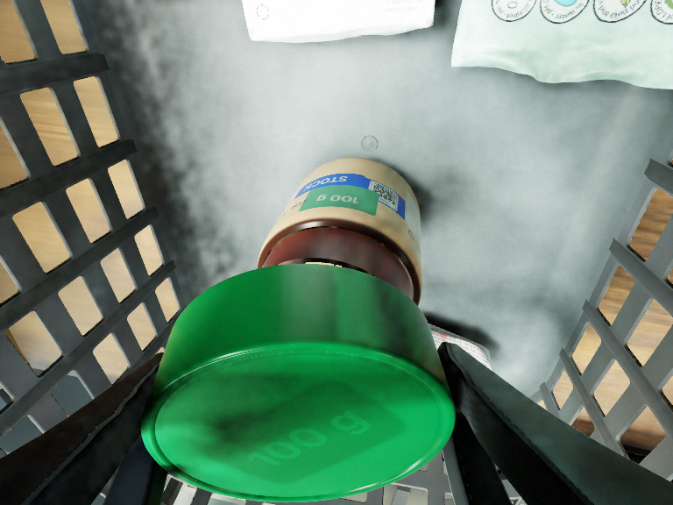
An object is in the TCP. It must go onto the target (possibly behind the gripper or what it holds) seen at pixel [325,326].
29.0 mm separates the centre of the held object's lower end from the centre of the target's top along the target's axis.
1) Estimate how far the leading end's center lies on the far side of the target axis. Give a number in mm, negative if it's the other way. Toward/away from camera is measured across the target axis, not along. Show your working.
Leading end at (304, 363), target at (325, 326)
Gap along the axis ≈ 29.0 mm
Pushed straight on, it lands at (326, 291)
Its miss has a component of 33.8 px nearer to the camera
Scale that way ≈ 2.11 px/mm
Offset = 33.8 / 2.11 = 16.0 mm
=> -16.0

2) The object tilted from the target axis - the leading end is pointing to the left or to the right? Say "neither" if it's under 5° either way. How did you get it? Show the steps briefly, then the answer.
Leading end at (304, 363)
20 mm back along its center line: (304, 440)
If it were straight, that would be at (281, 438)
The difference has a component of 22.2 px to the right
At about 4.6 px/mm, that's 22.2 / 4.6 = 4.8 mm
Its back end leans asin(4.8 / 20) = 14° that way, so its leading end points to the left
=> left
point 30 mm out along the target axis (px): (304, 403)
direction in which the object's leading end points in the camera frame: [-0.07, -0.60, 0.80]
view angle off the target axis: 48°
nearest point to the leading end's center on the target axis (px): (305, 399)
